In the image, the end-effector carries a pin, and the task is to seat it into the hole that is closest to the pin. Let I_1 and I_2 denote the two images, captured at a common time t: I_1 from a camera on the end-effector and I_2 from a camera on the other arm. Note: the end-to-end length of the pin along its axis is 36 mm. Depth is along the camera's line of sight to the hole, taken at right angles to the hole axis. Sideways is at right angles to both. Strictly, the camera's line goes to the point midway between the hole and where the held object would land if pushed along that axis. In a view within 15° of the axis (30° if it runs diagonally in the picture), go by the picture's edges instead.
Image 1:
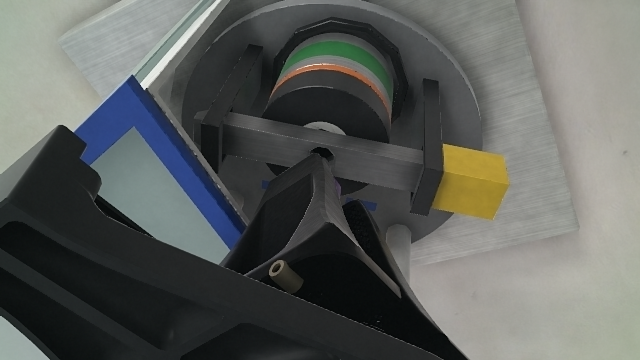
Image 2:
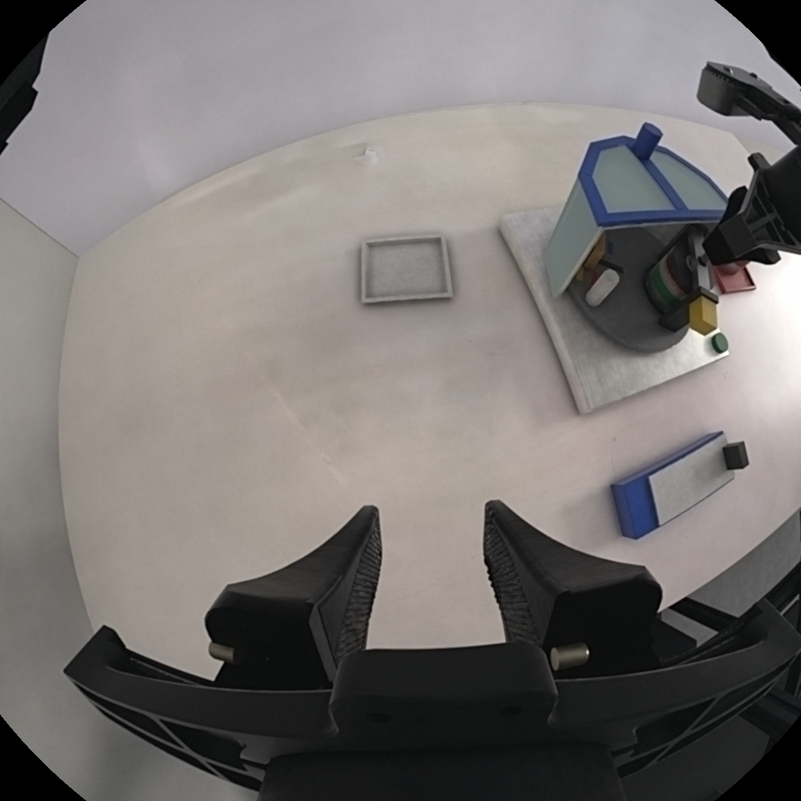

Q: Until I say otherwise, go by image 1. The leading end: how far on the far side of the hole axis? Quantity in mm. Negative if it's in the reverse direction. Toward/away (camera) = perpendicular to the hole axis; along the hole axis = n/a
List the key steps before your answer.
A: Image 1: leading end at (320, 162), hole at (320, 159)
Image 2: leading end at (703, 260), hole at (701, 261)
Let g be the gap along the axis, d the offset away from image 1's camera, and s the offset to the right in image 1
s ≈ 0.1 mm
In image 1 it looks 1.2 mm out along the axis: 0.59 g + 0.8 d = 1.2
In image 2 it looks 1.9 mm out along the axis: 0.83 g - 0.31 d - 0.46 s = 1.9
Solving: g = 2.3 mm, d = -0.2 mm
Answer: -0.2

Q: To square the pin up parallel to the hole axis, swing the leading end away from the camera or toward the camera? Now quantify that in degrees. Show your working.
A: If it were straight, the pin would be seen about 37° from end-on
It's seen about 40° from end-on
Its back end leans 40 - 37 = 3° away from the camera, so its leading end points toward the camera
Answer: away, 3°

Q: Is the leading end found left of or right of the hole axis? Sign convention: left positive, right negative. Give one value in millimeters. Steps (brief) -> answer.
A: Leading end at (320, 162), hole at (320, 159)
Gap along the axis ≈ 2.3 mm
Pushed straight in, it lands at (321, 158)
Its miss has a component of 0.3 px right
Scale that way ≈ 2.66 px/mm
Offset = 0.3 / 2.66 = 0.1 mm
Answer: -0.1

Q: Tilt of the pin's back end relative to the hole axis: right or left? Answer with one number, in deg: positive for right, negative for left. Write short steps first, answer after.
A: Leading end at (320, 162)
10 mm back along its center line: (317, 179)
If it were straight, that would be at (316, 178)
The difference has a component of 1.8 px right
At about 2.79 px/mm, that's 1.8 / 2.79 = 0.6 mm
Its back end leans asin(0.6 / 10) = 3° that way, so its leading end points left
Answer: 3
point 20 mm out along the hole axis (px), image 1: (312, 192)
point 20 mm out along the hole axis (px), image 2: (714, 249)
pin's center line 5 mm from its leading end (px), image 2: (706, 257)
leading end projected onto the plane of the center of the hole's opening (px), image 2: (702, 261)
